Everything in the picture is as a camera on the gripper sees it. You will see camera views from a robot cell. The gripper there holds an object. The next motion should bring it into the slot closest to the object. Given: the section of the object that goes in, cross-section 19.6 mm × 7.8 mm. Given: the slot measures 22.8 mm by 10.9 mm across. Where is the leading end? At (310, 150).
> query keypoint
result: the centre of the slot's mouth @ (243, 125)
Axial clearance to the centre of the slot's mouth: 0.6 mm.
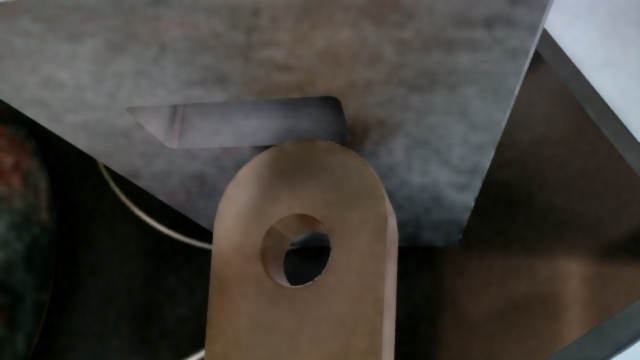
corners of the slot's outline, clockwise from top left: (121, 107), (338, 95), (352, 142), (170, 149)
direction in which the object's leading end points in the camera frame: [0.04, -0.93, 0.35]
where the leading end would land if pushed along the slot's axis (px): (310, 146)

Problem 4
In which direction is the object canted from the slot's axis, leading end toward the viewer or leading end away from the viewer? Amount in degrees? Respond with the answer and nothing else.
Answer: away, 1°

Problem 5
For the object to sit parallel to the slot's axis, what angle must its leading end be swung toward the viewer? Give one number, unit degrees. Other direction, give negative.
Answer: 1

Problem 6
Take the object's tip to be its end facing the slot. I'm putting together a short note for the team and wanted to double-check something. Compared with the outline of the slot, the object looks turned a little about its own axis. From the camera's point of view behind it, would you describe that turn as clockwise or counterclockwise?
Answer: Counterclockwise

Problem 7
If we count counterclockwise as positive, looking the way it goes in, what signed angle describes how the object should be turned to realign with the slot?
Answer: -5°

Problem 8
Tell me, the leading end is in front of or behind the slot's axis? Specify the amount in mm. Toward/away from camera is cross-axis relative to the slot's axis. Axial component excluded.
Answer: behind, 4.1 mm

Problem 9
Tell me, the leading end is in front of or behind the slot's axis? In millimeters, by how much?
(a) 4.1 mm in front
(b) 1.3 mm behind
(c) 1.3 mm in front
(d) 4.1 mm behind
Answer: d

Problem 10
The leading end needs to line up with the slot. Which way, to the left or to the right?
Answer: left

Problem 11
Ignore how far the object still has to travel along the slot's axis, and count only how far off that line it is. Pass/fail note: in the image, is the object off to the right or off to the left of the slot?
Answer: Off to the right

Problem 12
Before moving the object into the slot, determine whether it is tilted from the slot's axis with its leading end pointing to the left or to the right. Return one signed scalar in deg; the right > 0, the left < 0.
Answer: 0
